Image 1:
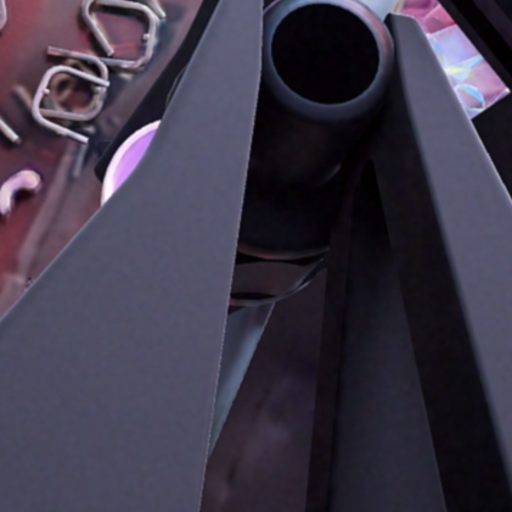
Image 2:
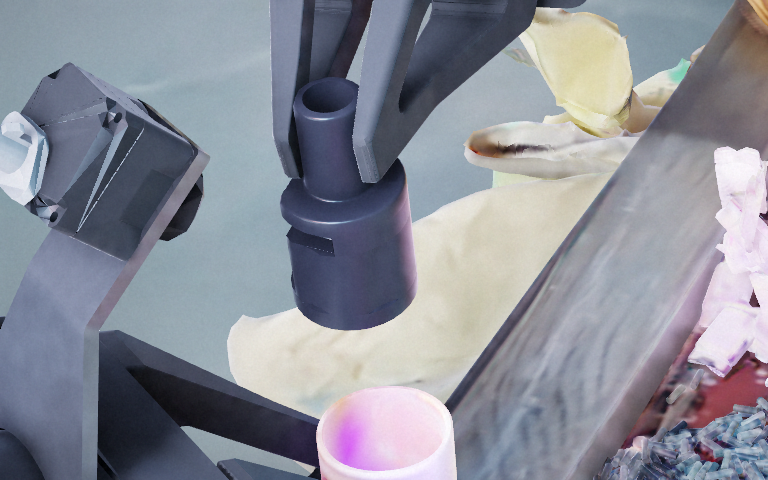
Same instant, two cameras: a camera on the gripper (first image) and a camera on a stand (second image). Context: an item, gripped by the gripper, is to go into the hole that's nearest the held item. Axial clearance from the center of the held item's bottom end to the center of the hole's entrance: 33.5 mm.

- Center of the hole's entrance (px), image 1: (191, 201)
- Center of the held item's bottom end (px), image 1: (241, 211)
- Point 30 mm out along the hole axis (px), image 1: (211, 163)
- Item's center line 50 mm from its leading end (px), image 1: (319, 64)
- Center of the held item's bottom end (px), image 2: (356, 289)
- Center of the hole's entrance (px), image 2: (384, 428)
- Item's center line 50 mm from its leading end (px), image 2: (329, 107)
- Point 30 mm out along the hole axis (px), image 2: (373, 322)
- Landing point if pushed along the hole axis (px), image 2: (369, 407)
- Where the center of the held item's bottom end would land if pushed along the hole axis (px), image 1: (214, 245)
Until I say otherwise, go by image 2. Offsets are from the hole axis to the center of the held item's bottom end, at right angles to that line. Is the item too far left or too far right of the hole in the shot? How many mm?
Left, 3 mm
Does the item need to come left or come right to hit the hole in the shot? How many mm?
Right, 3 mm
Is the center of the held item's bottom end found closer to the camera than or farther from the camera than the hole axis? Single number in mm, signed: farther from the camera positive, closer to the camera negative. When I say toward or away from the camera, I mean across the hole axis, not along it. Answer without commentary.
+8
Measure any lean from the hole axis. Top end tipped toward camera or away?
toward
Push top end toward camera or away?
away
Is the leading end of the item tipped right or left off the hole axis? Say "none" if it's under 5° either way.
none
